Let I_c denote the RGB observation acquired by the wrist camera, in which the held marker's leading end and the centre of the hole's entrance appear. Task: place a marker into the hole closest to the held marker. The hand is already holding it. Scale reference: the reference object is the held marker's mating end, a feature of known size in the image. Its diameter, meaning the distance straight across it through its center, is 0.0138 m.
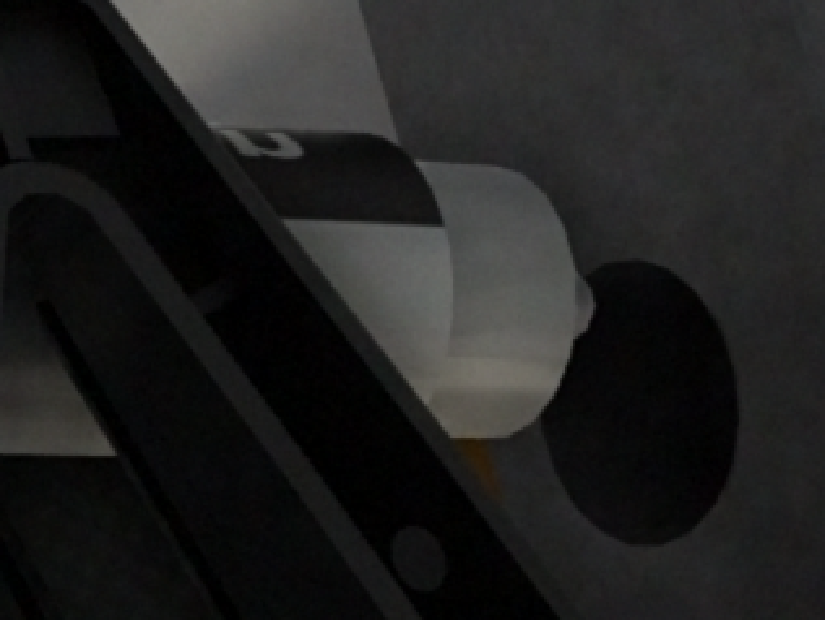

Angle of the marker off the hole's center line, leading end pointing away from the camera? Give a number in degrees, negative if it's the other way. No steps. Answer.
-2

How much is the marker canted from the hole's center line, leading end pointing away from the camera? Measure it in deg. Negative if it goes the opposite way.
-2

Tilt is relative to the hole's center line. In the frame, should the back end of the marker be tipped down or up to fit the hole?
down

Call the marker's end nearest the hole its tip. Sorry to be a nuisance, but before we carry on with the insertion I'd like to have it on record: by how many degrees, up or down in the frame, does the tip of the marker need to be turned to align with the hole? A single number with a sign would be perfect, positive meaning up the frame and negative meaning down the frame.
+3°

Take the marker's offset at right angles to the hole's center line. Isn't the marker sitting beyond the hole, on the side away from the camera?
No
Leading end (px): (584, 305)
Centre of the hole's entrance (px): (633, 402)
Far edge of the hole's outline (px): (538, 402)
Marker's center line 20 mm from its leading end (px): (254, 292)
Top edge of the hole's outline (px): (625, 258)
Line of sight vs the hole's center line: 49 degrees
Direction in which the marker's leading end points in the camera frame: [0.92, 0.06, 0.38]
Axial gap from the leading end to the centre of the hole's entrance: 0.4 cm
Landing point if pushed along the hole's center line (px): (648, 304)
